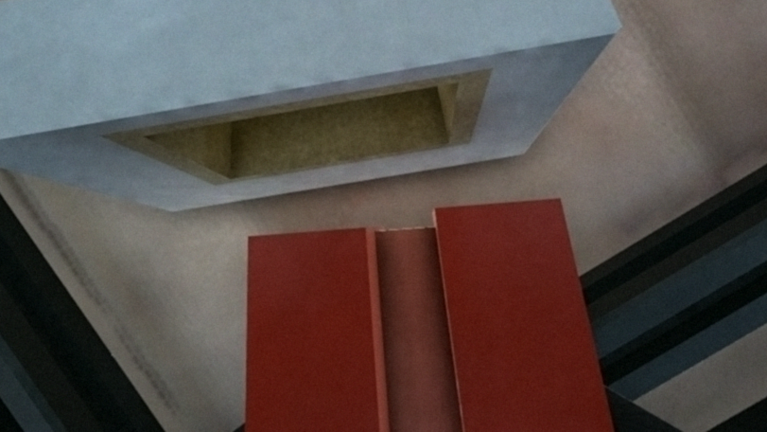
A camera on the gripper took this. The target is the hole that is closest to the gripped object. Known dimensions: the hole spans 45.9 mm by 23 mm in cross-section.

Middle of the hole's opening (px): [322, 140]
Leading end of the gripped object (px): [404, 213]
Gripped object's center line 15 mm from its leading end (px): [415, 319]
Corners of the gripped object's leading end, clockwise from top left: [247, 227], [560, 194], [521, 203], [298, 226]
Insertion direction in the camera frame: [-0.14, -0.93, 0.33]
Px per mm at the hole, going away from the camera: 2.4
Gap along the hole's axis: 15 mm
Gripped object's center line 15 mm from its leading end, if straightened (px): [420, 321]
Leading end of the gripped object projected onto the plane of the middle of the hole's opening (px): [390, 123]
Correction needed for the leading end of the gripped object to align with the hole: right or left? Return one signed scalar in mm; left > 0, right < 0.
12
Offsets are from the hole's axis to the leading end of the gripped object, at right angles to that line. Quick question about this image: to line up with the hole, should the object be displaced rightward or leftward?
It should be displaced leftward.
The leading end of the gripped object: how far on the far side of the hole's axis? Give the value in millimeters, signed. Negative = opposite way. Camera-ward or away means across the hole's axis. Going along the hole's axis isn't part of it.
-4
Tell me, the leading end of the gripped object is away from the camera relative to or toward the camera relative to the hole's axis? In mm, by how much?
Toward, 4 mm
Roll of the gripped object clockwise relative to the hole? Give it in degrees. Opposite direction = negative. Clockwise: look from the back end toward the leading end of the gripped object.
-1
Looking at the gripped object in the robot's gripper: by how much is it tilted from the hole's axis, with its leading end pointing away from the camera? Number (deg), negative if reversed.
-9
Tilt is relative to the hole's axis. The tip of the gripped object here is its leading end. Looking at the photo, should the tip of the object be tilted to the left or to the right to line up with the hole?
To the left.
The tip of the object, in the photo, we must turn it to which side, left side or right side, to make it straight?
left
